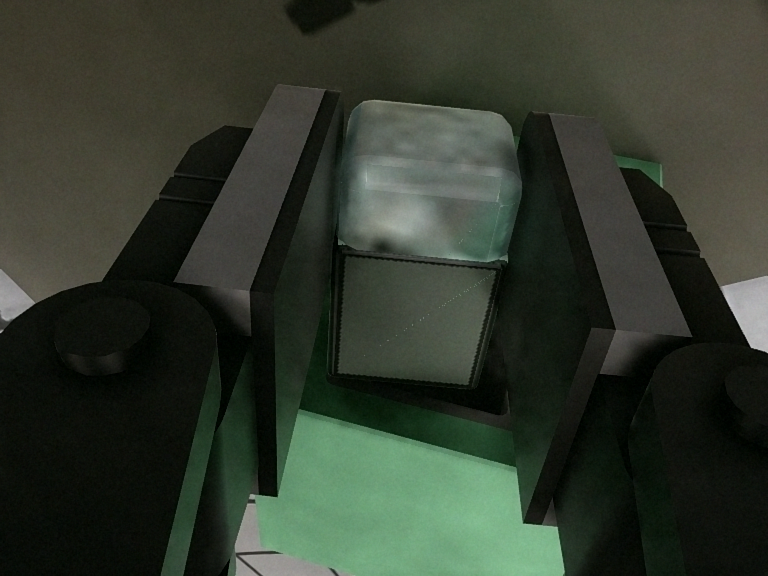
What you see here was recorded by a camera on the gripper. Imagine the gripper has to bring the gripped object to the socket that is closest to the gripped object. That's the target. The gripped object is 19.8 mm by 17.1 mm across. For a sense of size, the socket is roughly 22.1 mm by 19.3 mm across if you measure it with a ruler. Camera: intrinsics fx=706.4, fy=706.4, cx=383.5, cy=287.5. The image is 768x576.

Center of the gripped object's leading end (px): (403, 340)
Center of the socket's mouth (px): (439, 345)
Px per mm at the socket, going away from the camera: 5.1
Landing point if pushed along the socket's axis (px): (402, 350)
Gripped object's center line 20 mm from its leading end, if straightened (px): (416, 225)
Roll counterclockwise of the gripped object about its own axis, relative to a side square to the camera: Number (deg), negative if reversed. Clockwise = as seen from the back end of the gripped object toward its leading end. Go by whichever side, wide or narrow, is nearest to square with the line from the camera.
4.7
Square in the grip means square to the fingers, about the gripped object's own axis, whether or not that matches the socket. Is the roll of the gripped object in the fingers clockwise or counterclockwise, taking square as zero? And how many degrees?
Counterclockwise, 1.8°
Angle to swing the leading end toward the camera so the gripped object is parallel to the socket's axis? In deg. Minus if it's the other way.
-1.3
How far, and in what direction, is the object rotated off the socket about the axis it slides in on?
13.3 degrees counterclockwise
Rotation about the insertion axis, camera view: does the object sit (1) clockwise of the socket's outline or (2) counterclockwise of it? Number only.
2
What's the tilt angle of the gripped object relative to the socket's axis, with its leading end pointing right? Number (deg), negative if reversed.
-1.4
